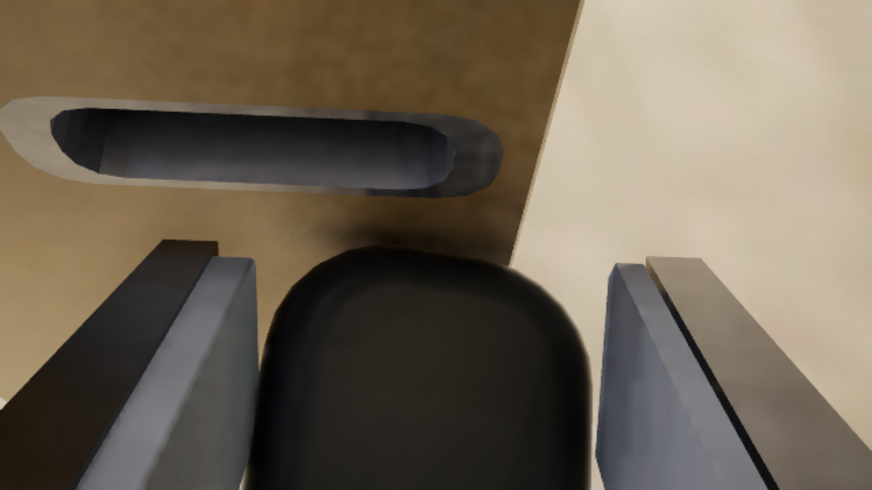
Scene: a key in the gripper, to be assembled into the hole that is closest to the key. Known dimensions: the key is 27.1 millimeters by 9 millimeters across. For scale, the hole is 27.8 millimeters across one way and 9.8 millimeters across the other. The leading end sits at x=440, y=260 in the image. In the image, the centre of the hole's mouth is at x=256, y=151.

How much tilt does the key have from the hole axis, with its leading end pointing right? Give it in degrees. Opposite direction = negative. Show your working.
Leading end at x=440, y=260
10 mm back along its center line: x=429, y=372
If it were straight, that would be at x=437, y=373
The difference has a component of 7.6 px left
At about 12.24 px/mm, that's 7.6 / 12.24 = 0.6 mm
Its rear end leans asin(0.6 / 10) = 3° that way, so its leading end points right
=> +3
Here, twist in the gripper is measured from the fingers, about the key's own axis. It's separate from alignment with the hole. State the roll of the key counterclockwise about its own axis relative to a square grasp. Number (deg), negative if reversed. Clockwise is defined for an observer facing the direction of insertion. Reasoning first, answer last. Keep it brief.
Across its leading end, its midline runs from x=340, y=242 to x=537, y=277
Square in the fingers, that would run from x=339, y=251 to x=541, y=270
So it's rolled about 12° clockwise
=> -12
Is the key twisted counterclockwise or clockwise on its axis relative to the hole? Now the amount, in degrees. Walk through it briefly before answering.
Across its leading end, its midline runs from x=340, y=242 to x=537, y=277
Matched to the hole, that would run from x=339, y=250 to x=541, y=270
So it's rolled about 11° clockwise
=> 11° clockwise
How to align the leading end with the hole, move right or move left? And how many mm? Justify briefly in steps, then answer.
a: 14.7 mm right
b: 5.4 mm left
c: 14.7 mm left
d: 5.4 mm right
Leading end at x=440, y=260, hole at x=256, y=151
Gap along the axis ≈ 0.6 mm
Pushed straight in, it lands at x=440, y=253
Its miss has a component of 189.1 px right
Scale that way ≈ 12.86 px/mm
Offset = 189.1 / 12.86 = 14.7 mm
=> c
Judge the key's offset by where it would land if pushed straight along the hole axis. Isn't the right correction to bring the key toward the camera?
Yes
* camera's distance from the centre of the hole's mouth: 7.1 cm
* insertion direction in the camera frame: [0.03, -0.91, 0.41]
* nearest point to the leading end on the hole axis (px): x=255, y=159
